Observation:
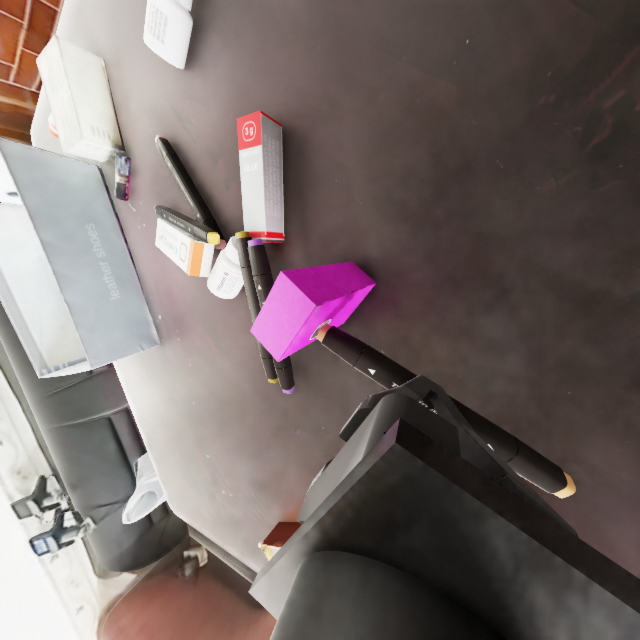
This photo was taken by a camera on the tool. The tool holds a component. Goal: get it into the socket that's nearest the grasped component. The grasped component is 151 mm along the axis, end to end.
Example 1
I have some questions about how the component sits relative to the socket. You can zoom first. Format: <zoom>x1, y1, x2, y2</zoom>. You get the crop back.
<zoom>300, 310, 400, 410</zoom>
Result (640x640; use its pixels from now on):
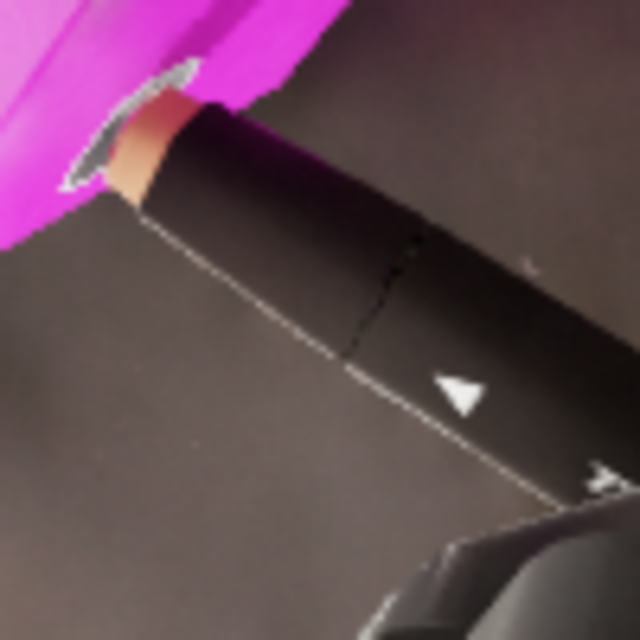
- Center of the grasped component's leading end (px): (133, 129)
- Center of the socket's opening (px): (131, 124)
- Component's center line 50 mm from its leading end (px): (567, 408)
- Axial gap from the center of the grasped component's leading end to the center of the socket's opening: 1.8 mm
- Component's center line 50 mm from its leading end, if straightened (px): (497, 496)
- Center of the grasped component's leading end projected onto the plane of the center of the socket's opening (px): (121, 117)
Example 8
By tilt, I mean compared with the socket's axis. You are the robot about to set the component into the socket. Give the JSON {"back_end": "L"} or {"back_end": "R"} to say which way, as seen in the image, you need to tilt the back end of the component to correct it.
{"back_end": "L"}
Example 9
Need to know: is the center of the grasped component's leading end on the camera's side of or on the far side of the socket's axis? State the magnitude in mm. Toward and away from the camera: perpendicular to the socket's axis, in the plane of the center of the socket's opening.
Can't tell exactly from this view: probably between 13.0 mm to the camera's side and 2.0 mm to the far side. A closer look or another angle would help.
